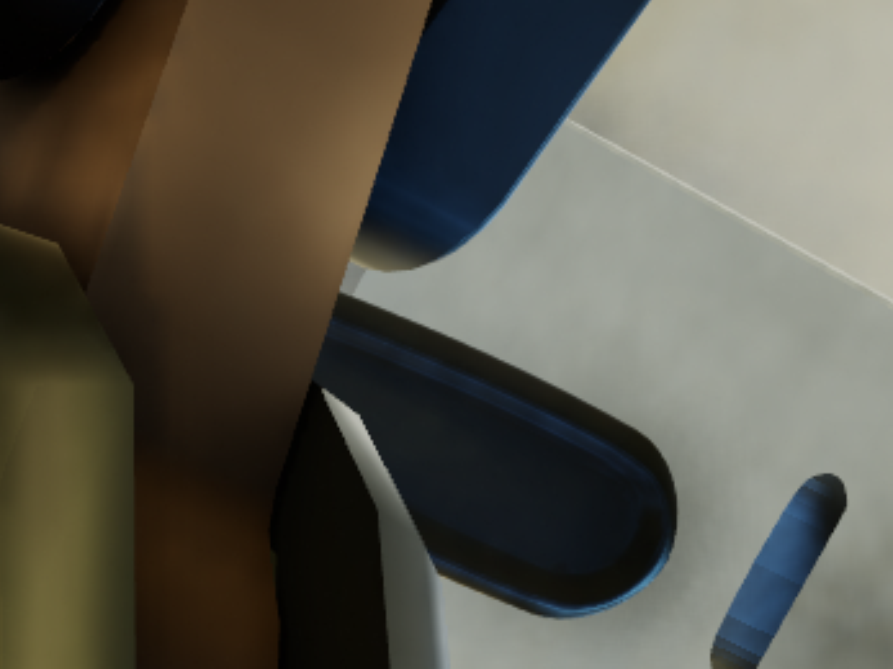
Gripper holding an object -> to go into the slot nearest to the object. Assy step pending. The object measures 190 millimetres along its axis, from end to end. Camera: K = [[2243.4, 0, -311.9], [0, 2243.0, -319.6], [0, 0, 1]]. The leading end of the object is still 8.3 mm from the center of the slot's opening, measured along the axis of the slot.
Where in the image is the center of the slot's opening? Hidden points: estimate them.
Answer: [775, 578]
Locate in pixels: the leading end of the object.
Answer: [658, 556]
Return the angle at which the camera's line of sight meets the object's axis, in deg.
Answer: 46
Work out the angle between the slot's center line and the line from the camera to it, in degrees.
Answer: 43
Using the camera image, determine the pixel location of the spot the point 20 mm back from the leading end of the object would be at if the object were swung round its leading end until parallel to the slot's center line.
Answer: [495, 478]
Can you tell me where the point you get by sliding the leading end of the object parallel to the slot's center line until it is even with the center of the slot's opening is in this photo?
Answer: [724, 587]
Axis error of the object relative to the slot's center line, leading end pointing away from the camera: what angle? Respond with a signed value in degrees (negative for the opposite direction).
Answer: -1
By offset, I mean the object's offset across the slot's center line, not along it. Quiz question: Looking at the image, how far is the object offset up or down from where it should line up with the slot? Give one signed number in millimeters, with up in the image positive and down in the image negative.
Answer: -2.7 mm
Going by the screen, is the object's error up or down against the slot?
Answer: The error is down on the screen.
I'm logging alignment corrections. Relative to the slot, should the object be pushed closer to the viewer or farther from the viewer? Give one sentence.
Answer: It should be pushed closer to the viewer.
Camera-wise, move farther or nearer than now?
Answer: Nearer
